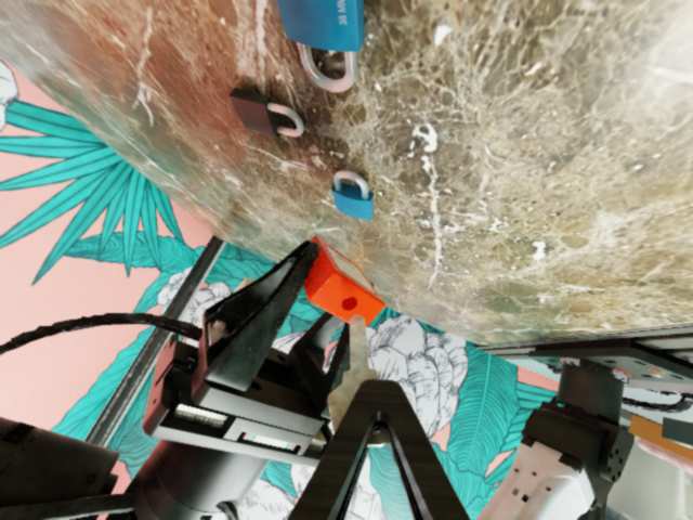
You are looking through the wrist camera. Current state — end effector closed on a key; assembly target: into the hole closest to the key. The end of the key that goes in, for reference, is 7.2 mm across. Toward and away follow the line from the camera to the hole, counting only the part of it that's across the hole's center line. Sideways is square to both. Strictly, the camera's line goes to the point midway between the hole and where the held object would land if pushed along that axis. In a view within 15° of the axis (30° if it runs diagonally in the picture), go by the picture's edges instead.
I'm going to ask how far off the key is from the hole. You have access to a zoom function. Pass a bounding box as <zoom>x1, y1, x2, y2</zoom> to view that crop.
<zoom>300, 280, 410, 390</zoom>
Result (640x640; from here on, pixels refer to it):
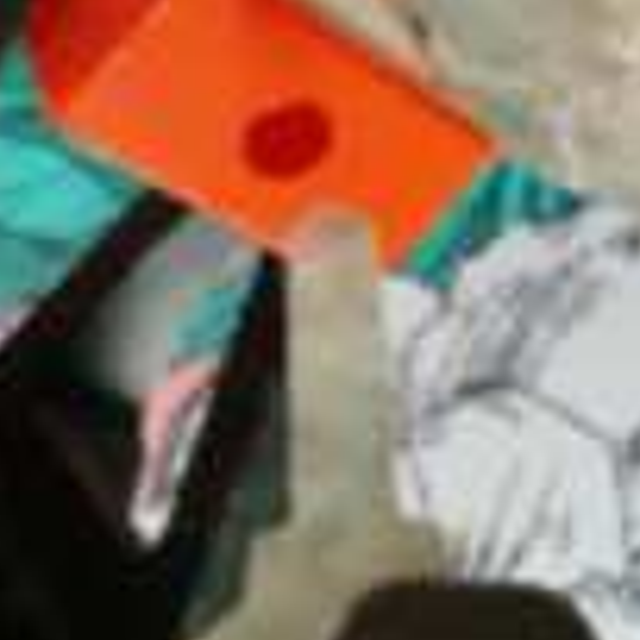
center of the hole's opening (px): (287, 139)
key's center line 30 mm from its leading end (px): (346, 542)
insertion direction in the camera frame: [-0.29, -0.44, 0.85]
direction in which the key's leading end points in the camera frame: [-0.01, -0.57, 0.82]
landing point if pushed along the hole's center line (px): (292, 139)
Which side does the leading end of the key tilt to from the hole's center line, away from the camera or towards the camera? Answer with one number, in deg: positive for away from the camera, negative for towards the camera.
-0.8
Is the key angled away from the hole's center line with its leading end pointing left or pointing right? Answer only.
right
